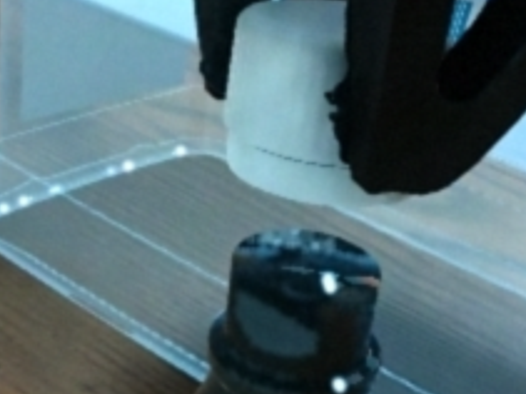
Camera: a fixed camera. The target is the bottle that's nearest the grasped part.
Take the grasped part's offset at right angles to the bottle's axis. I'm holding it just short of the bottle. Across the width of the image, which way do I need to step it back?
To the left.
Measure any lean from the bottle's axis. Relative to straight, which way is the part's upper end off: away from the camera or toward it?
Its upper end is off away from the camera.
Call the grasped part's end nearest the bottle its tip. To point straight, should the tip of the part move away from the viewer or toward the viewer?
away
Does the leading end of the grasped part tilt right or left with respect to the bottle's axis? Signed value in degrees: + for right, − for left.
+0.6
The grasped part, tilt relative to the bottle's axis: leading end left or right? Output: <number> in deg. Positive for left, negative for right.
-0.6
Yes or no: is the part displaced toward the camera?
Yes
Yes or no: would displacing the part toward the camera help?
No
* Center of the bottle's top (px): (306,264)
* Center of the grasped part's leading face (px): (326,168)
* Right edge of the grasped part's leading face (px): (426,181)
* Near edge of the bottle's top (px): (300,304)
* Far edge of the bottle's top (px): (311,229)
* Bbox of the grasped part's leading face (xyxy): [226, 135, 425, 209]
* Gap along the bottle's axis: 19.6 mm
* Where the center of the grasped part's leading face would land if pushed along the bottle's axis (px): (309,285)
